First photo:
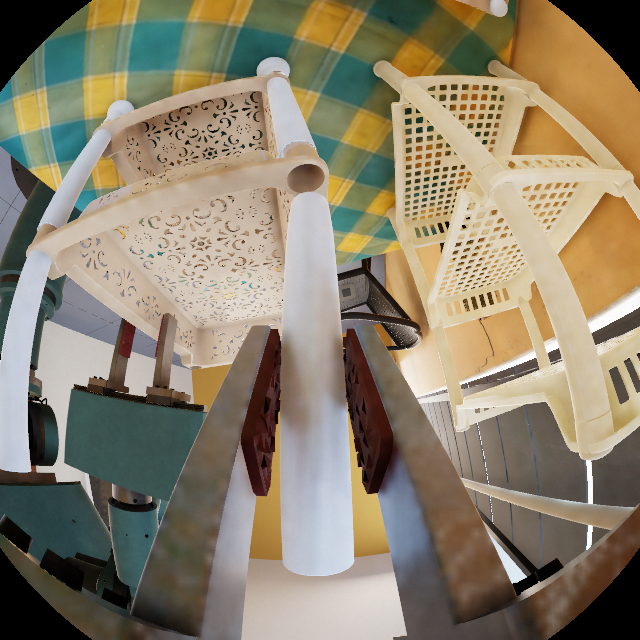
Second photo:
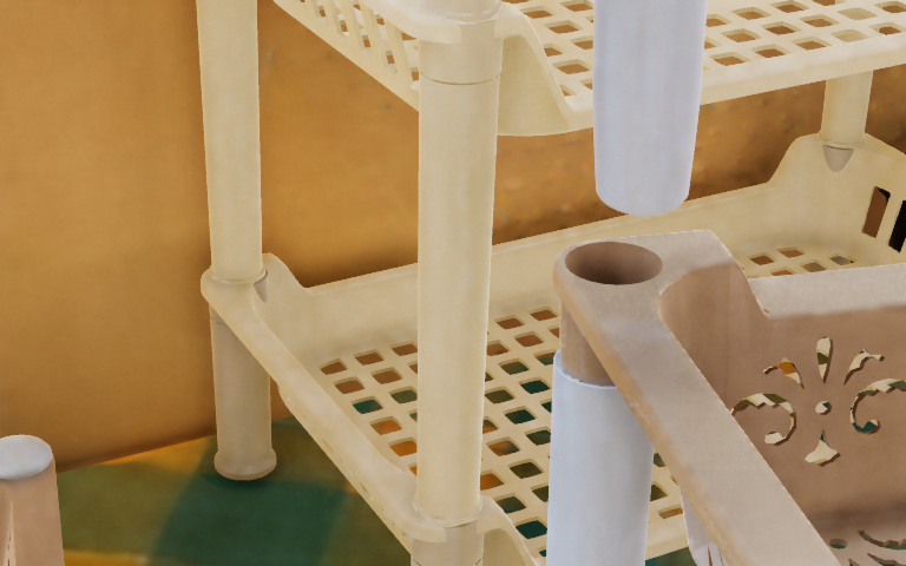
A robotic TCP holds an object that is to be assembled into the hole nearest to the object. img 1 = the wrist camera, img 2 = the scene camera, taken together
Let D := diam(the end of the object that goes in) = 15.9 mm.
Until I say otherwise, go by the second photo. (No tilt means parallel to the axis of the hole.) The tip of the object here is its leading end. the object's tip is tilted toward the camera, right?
no
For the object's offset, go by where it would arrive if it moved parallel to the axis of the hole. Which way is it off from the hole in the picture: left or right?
Right
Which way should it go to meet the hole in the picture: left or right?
Left
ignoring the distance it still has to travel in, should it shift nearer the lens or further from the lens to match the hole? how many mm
nearer the lens, 0.9 mm
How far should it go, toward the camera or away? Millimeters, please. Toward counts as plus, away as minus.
+0.9 mm
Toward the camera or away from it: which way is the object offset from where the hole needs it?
Away
